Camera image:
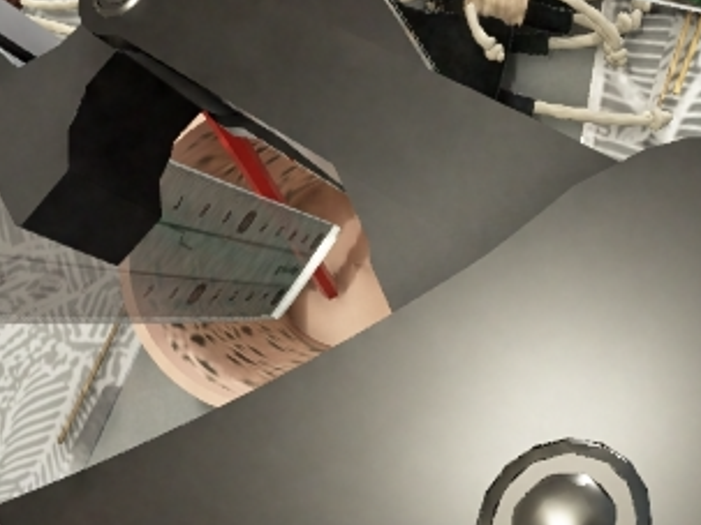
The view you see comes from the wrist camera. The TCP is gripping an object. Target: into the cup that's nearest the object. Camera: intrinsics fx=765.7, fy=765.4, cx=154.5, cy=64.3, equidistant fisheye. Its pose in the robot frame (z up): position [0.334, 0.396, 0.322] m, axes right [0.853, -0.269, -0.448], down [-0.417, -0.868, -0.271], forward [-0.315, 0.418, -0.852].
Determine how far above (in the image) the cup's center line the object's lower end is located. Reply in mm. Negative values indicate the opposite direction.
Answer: -5

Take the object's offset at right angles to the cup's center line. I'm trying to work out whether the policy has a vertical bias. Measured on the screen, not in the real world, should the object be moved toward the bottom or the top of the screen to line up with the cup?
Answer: Top

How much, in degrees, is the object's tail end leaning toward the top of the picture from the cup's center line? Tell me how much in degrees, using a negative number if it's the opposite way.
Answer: 1

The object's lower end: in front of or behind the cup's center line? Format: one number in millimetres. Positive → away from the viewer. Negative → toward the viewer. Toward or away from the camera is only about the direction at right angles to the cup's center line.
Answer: -13

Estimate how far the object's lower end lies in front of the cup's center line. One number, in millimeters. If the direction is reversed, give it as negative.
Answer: 13

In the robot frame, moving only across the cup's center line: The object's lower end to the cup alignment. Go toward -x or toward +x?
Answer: -x

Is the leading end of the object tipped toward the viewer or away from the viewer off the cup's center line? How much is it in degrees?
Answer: 1 degree toward

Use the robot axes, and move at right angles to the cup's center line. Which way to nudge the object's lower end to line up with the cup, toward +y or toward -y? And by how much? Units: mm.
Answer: 10 mm +y

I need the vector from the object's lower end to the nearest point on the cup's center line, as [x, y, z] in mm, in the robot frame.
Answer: [-9.7, 10.2, 0.0]

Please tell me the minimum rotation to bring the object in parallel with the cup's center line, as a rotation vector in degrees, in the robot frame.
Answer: [1, 0, 0]
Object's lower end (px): x=308, y=272
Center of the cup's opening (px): x=266, y=250
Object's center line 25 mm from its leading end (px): x=279, y=269
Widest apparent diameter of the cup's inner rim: 307 px
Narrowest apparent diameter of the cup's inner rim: 290 px
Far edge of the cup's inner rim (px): x=130, y=232
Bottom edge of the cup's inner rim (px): x=244, y=403
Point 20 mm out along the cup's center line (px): x=241, y=246
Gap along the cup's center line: 2 mm
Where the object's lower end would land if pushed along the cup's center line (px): x=310, y=273
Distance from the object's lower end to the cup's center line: 14 mm
